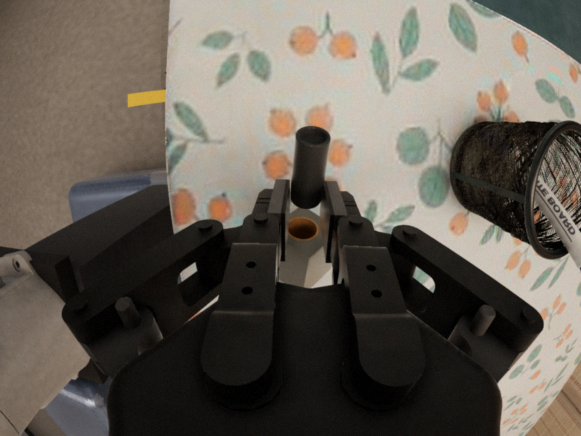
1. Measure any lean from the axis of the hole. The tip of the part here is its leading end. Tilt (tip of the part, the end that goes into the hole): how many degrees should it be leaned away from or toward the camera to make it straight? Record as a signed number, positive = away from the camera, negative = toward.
-9.9°

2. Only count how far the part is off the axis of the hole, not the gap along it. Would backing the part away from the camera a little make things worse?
No

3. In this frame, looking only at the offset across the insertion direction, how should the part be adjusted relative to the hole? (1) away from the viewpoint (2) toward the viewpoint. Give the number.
1

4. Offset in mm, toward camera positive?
2 mm
